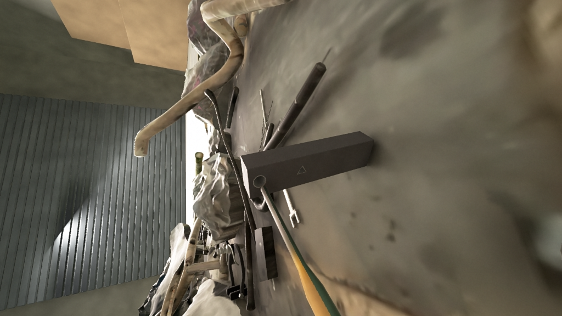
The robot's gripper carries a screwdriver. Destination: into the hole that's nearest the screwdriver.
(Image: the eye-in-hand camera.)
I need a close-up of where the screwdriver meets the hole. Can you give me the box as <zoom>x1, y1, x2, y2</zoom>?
<zoom>210, 140, 310, 240</zoom>
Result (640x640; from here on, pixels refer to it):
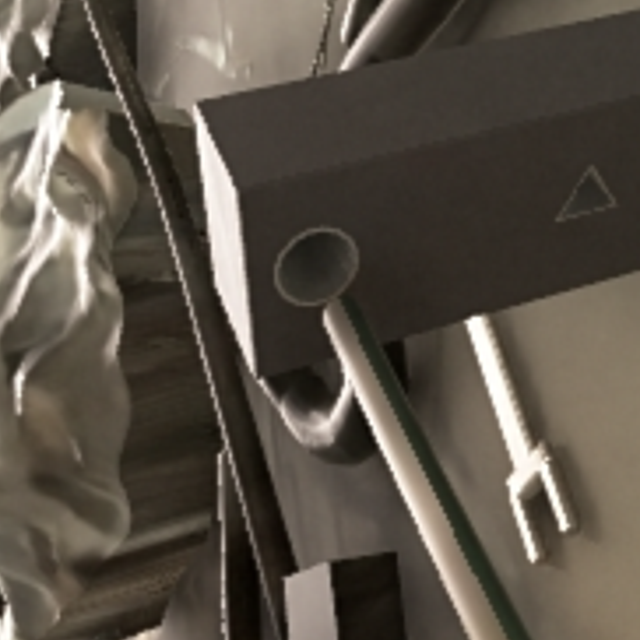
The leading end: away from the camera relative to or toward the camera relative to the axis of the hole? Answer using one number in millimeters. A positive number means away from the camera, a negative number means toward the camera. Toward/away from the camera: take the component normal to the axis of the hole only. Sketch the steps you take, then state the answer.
Leading end at (340, 310), hole at (316, 267)
Gap along the axis ≈ 2.5 mm
Pushed straight in, it lands at (332, 295)
Its miss has a component of 31.9 px away from the camera
Scale that way ≈ 7.26 px/mm
Offset = 31.9 / 7.26 = 4.4 mm
Answer: +4.4
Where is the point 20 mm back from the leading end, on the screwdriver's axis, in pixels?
(415, 453)
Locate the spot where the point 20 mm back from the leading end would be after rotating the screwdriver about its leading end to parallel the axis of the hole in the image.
(414, 454)
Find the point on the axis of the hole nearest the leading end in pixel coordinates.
(324, 282)
